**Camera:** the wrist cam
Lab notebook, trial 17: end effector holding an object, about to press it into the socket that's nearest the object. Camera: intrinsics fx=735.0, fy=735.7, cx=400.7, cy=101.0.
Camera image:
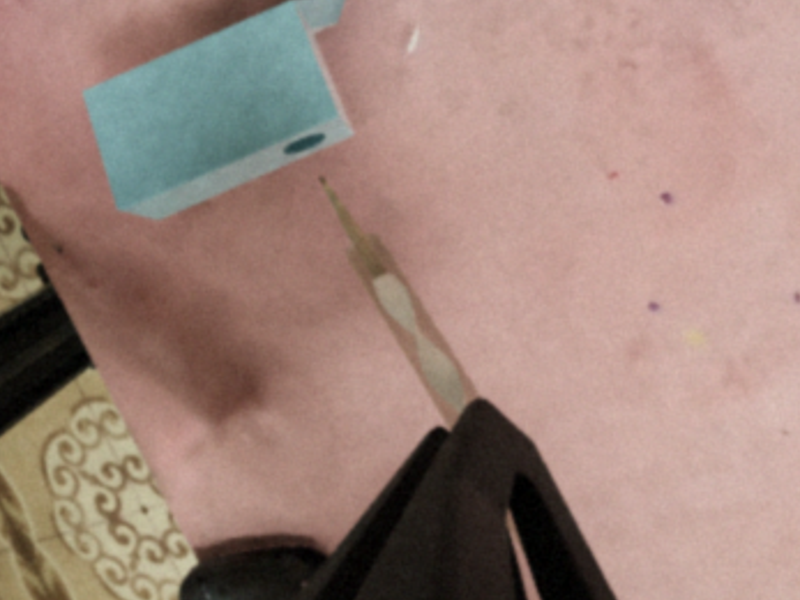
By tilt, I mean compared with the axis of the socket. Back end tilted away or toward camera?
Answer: toward

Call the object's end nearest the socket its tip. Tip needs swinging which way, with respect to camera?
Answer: Toward the camera.

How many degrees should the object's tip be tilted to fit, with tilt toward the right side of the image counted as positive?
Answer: 9°

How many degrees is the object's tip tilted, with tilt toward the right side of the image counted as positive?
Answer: -9°

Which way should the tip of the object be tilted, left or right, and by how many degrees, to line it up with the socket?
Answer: Right, 9 degrees
